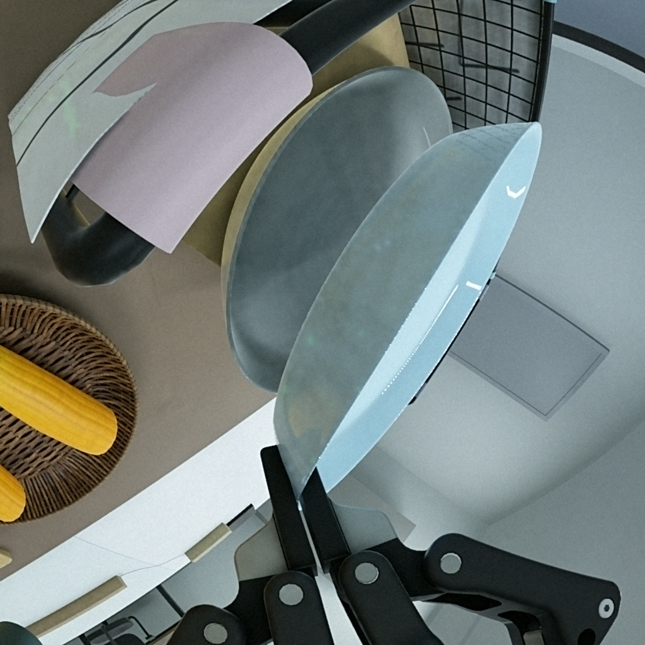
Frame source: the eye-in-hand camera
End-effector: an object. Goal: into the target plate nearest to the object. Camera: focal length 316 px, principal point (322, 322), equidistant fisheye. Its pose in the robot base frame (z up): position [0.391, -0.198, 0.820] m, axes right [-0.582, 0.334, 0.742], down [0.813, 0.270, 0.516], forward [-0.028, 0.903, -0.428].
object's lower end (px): (403, 307)
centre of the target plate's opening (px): (376, 248)
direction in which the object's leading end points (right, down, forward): [-0.74, -0.53, 0.40]
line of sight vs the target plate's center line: 66.2°
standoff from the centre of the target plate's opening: 32 mm
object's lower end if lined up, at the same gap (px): (428, 277)
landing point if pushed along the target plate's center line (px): (349, 274)

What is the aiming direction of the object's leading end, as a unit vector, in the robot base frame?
[-0.01, -0.03, -1.00]

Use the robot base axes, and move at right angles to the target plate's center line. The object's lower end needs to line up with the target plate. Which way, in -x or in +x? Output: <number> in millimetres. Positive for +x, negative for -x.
-21

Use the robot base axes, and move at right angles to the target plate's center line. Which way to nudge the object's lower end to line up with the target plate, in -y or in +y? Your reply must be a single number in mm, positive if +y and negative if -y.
8

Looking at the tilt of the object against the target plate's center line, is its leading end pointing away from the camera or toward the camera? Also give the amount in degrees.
toward, 1.3°

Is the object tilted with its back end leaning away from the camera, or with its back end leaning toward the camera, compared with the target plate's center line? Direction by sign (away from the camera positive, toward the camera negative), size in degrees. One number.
1.3

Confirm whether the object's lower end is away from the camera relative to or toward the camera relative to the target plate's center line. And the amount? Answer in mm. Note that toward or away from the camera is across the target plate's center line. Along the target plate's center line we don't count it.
toward, 14 mm

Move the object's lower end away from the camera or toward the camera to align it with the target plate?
away

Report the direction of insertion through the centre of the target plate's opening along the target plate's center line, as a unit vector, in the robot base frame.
[0.00, 0.00, -1.00]
